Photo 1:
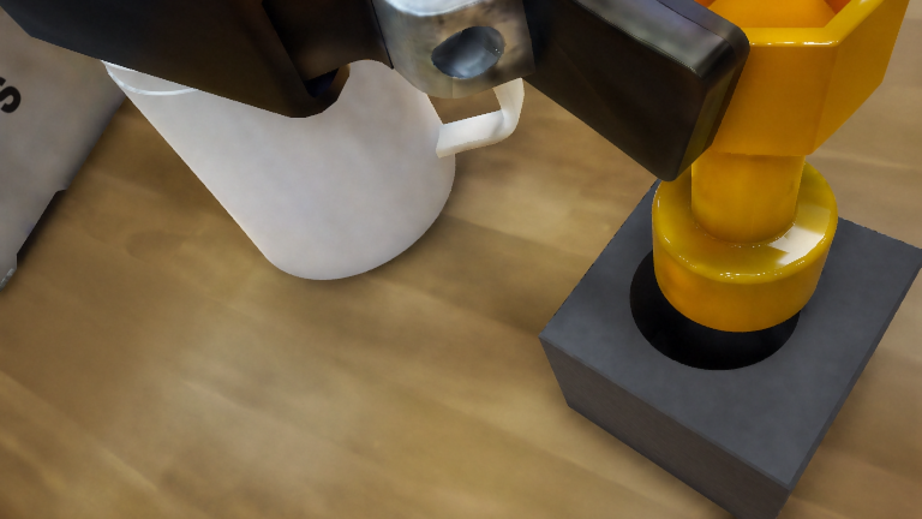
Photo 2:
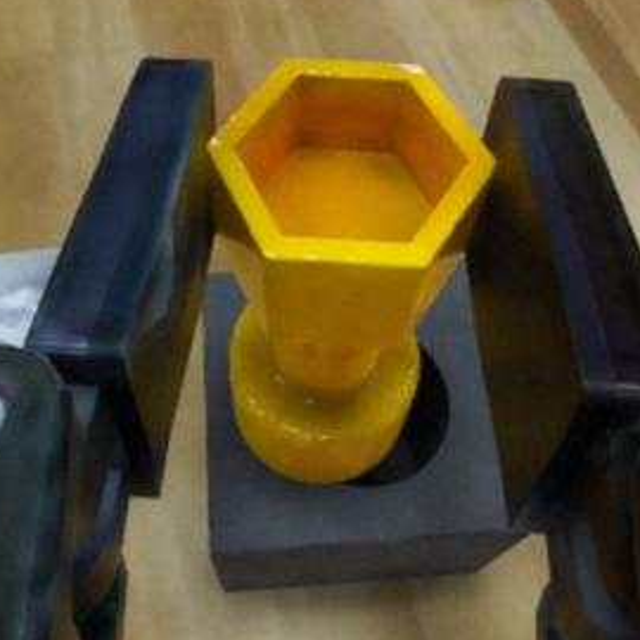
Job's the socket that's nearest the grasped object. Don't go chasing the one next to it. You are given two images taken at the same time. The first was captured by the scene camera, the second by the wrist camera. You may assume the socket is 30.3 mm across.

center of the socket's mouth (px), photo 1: (712, 295)
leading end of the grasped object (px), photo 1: (733, 265)
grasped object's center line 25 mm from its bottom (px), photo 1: (742, 187)
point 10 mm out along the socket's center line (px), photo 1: (713, 269)
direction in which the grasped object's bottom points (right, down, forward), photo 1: [0.27, 0.51, 0.82]
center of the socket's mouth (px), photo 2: (361, 397)
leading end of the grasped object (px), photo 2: (318, 399)
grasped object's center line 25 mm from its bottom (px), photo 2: (326, 336)
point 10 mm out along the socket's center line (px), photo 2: (367, 375)
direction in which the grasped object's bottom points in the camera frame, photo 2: [0.01, 0.55, 0.84]
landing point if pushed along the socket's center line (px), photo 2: (318, 399)
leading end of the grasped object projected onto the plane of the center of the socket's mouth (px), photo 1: (733, 266)

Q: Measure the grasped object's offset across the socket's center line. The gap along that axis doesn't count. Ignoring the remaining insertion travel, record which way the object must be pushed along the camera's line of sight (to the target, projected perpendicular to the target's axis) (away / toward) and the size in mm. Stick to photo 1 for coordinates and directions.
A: Toward, 6.8 mm

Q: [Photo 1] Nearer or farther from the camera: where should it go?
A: nearer

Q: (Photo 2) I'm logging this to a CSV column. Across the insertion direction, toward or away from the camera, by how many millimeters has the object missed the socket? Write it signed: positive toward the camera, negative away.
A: 2.2

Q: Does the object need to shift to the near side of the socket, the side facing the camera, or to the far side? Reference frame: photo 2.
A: far

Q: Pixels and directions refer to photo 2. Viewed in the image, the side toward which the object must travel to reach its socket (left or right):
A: Right

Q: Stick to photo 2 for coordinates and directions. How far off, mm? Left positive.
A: 7.2 mm
